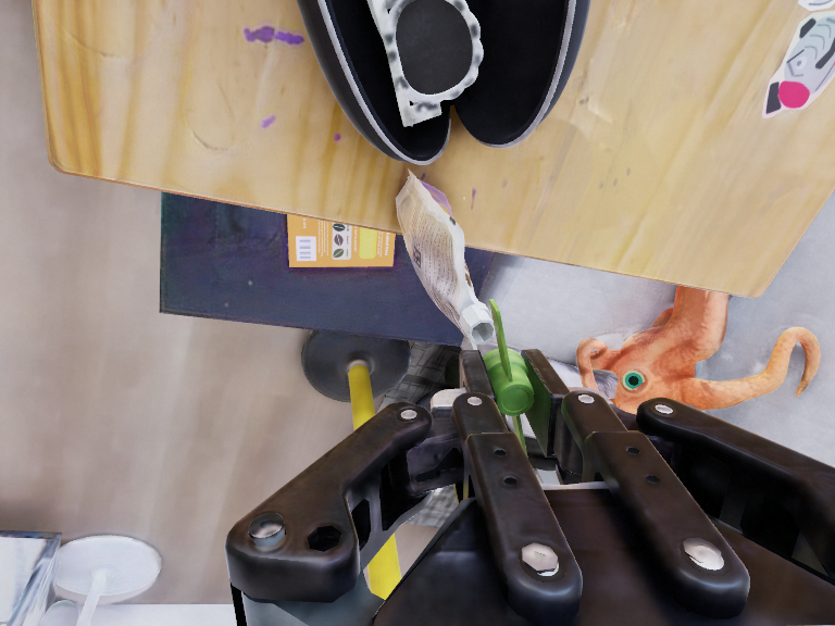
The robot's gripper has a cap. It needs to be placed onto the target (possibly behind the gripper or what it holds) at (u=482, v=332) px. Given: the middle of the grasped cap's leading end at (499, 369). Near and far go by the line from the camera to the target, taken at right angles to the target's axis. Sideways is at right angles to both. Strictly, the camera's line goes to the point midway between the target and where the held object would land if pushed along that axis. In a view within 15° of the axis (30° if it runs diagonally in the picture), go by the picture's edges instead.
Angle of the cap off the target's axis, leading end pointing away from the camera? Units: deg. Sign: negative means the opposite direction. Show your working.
If it were straight, the cap would be seen about 44° from end-on
It's seen about 34° from end-on
Its rear end leans 44 - 34 = 10° towards the camera, so its leading end points away from the camera
Answer: 10

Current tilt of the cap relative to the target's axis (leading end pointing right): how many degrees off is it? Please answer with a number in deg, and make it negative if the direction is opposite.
2

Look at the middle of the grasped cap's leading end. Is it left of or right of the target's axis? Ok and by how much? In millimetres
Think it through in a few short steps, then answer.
Leading end at (499, 369), target at (482, 332)
Gap along the axis ≈ 23.2 mm
Pushed straight on, it lands at (479, 334)
Its miss has a component of 4.2 px left
Scale that way ≈ 2.48 px/mm
Offset = 4.2 / 2.48 = 1.7 mm
Answer: 1.7 mm left
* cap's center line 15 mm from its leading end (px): (511, 392)
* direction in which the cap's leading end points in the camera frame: [-0.10, -0.39, 0.91]
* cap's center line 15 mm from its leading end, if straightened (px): (516, 396)
